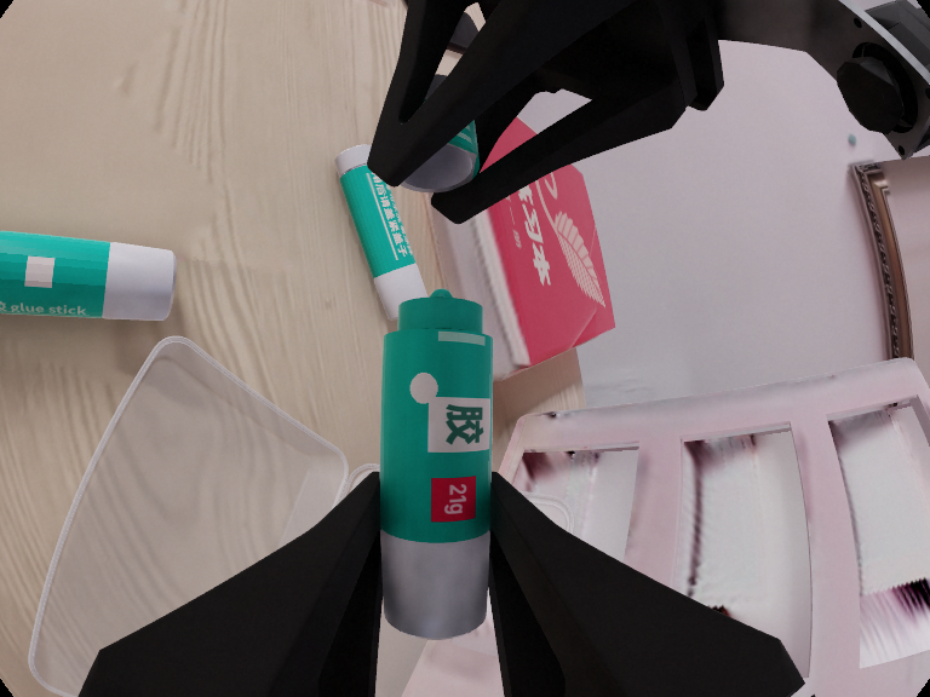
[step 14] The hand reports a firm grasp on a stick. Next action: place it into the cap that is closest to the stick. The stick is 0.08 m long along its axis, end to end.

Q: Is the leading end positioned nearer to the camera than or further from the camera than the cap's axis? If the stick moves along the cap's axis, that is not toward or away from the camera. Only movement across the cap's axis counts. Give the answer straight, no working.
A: nearer
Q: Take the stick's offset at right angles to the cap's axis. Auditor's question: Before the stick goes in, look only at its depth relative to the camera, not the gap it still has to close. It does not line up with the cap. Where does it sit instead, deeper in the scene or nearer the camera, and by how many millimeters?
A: Nearer the camera, 2.4 mm
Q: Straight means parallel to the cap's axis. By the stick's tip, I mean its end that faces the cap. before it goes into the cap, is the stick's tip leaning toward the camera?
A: yes
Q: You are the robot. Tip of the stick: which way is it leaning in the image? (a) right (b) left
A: a
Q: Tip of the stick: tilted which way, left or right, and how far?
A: 5° to the right
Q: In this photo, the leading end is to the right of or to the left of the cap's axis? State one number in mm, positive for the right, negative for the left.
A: 0.0
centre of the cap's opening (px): (434, 168)
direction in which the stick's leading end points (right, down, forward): [0.01, -0.99, 0.15]
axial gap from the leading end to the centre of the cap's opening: 37.4 mm
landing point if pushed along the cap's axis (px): (434, 163)
